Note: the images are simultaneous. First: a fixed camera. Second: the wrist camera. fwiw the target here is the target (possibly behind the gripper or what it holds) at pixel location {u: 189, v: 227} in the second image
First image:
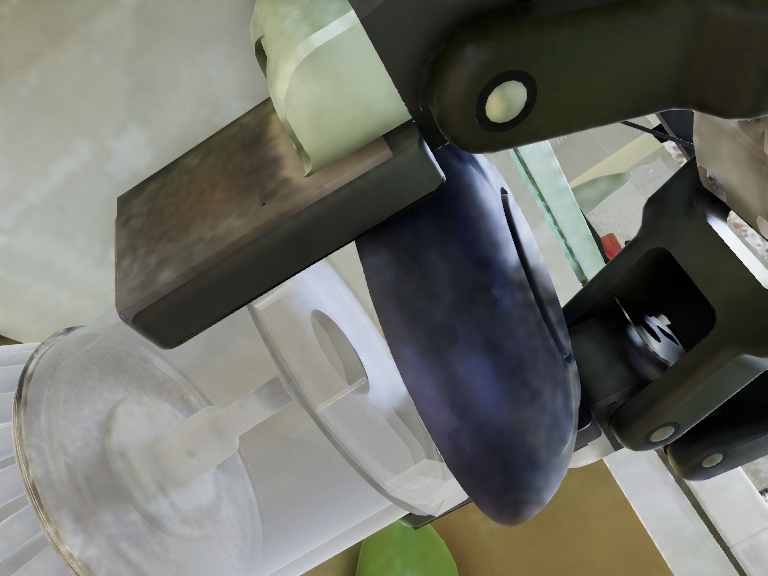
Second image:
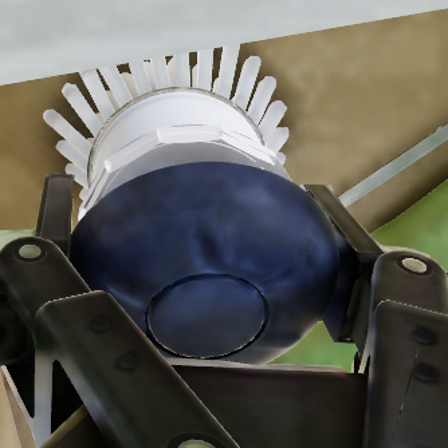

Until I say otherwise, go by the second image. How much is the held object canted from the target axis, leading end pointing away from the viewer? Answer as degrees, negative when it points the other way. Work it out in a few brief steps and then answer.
If it were straight, the held object would be seen about 30° from end-on
It's seen about 44° from end-on
Its rear end leans 44 - 30 = 14° away from the viewer, so its leading end points toward the viewer
Answer: -14

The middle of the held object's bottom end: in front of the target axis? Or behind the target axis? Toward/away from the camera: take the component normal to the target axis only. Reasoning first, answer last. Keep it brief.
The second image: leading end at (196, 272), target at (189, 227)
The first image: leading end at (441, 309), target at (344, 349)
Let g be the gap along the axis, d the offset away from the second image's camera, and s the offset to the right in the second image
s ≈ -0.5 mm
In the second image it looks 9.8 mm out along the axis: 0.44 g + 0.9 d = 9.8
In the first image it looks 14.2 mm out along the axis: 0.96 g - 0.12 d + 0.24 s = 14.2
Solving: g = 15.3 mm, d = 3.4 mm
Answer: behind
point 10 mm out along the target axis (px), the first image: (401, 311)
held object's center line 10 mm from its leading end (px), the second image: (203, 305)
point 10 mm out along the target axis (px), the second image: (193, 247)
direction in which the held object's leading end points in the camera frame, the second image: [0.02, -0.57, 0.82]
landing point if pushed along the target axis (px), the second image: (189, 240)
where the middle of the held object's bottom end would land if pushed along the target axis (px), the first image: (351, 367)
